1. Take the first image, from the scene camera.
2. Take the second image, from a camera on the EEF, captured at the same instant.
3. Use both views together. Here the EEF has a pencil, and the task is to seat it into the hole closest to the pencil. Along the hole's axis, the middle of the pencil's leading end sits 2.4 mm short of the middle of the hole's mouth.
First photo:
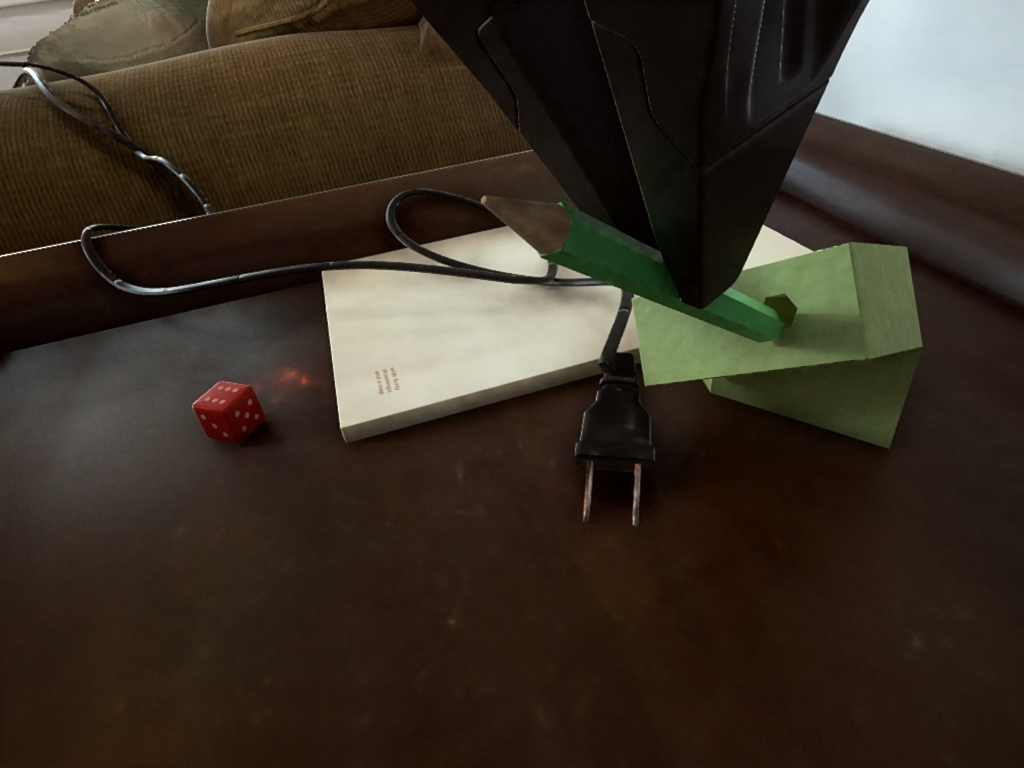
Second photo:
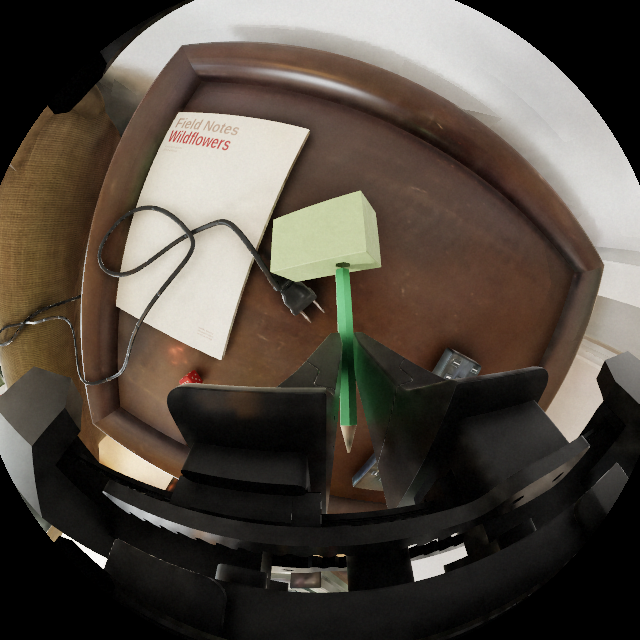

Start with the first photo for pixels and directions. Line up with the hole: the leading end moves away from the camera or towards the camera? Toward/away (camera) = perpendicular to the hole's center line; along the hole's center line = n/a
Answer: towards

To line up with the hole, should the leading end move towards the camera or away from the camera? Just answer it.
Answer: towards

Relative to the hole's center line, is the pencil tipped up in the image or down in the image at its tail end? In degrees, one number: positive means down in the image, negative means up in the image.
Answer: -12

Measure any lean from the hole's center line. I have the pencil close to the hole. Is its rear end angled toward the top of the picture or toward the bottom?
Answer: Top

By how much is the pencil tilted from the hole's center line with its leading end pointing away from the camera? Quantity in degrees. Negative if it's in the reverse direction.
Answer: +6
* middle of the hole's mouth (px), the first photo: (778, 312)
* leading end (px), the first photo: (766, 326)
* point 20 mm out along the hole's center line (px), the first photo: (731, 316)
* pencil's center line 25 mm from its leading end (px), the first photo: (717, 304)
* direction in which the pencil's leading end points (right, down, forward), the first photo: [0.68, 0.11, 0.73]
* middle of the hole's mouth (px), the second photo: (343, 264)
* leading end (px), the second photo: (342, 271)
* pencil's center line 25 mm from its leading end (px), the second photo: (344, 315)
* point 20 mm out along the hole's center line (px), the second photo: (344, 303)
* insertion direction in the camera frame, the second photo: [-0.01, -0.99, 0.12]
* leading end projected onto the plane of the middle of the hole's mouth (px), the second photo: (341, 267)
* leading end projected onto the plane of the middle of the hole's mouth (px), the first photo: (772, 325)
